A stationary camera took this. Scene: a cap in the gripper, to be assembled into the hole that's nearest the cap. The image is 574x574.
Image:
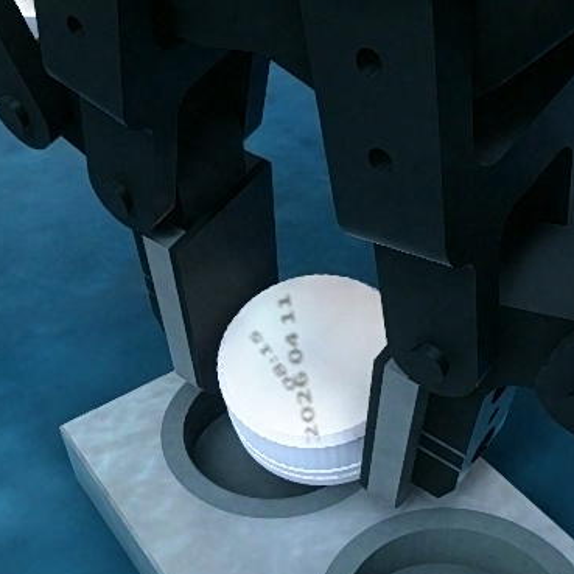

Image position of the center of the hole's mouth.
(275, 425)
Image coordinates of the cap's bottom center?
(324, 399)
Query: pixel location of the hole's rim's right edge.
(369, 421)
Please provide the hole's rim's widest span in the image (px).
187 px
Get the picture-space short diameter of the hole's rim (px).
138 px
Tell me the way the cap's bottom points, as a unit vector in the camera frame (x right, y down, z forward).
[0.18, 0.40, 0.90]
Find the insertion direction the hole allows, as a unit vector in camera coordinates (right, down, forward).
[0.10, 0.64, 0.76]
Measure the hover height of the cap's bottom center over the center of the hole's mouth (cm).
0.53 cm
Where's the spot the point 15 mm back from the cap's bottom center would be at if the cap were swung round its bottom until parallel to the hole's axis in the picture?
(323, 336)
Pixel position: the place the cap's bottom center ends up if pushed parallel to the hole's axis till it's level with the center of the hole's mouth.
(324, 419)
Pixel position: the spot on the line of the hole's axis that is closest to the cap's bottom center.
(273, 404)
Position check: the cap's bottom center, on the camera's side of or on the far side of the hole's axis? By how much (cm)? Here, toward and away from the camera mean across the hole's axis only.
far side, 0.08 cm
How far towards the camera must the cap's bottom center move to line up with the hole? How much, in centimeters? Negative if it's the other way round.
0.08
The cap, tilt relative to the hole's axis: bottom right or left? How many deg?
right, 4 degrees
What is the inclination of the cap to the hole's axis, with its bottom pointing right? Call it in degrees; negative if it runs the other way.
4
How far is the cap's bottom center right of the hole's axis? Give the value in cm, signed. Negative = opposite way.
0.89
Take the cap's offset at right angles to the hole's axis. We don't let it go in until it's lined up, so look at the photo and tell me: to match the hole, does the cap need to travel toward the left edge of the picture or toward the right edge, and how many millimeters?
Toward the left edge, 8.9 mm
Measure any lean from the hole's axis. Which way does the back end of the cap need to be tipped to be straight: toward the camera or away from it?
The back end needs to be tipped away from the camera.
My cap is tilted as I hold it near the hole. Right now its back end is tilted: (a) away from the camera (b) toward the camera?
b
